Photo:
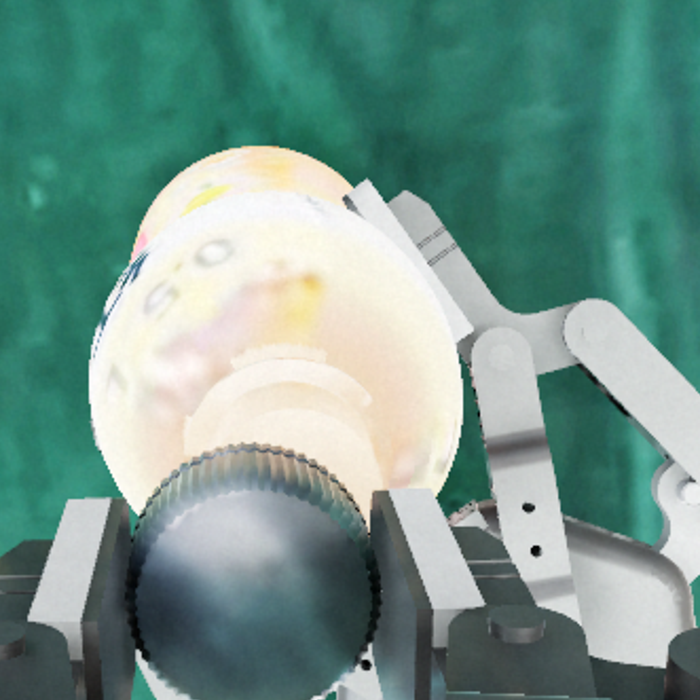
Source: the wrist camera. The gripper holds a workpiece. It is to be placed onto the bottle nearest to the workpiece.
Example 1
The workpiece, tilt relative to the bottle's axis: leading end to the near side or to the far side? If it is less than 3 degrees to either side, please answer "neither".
far side
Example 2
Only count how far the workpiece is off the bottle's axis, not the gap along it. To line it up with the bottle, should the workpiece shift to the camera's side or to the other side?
the camera's side
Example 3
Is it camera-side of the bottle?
No.
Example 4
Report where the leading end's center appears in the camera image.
(250, 559)
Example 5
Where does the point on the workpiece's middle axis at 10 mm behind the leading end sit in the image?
(252, 585)
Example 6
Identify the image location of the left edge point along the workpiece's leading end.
(130, 572)
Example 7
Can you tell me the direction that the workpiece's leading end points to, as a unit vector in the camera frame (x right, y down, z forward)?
[-0.04, -0.27, 0.96]
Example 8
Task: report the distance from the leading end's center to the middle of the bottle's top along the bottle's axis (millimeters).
18
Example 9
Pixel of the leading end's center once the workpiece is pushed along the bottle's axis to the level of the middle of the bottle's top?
(248, 511)
